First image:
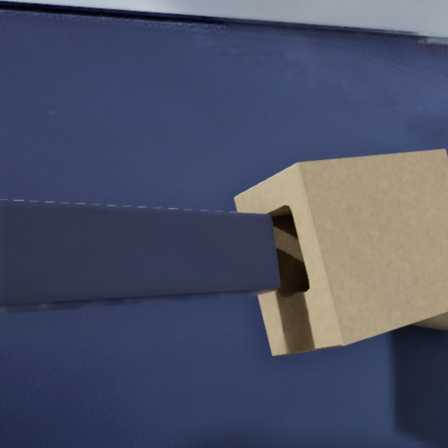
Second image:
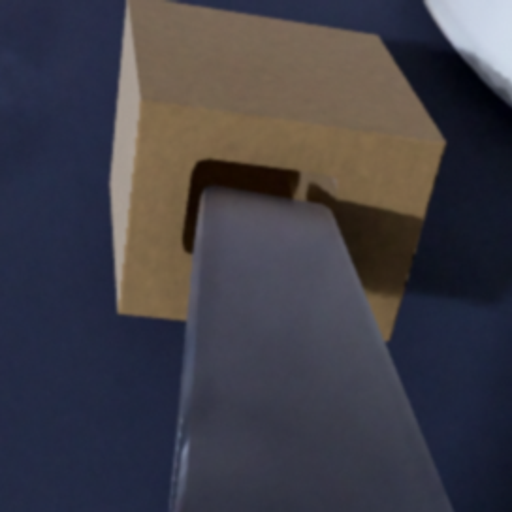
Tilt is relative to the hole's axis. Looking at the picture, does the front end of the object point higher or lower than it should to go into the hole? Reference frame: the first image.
lower

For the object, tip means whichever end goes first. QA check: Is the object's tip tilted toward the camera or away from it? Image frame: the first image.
The tip is tilted 11° away from the camera.
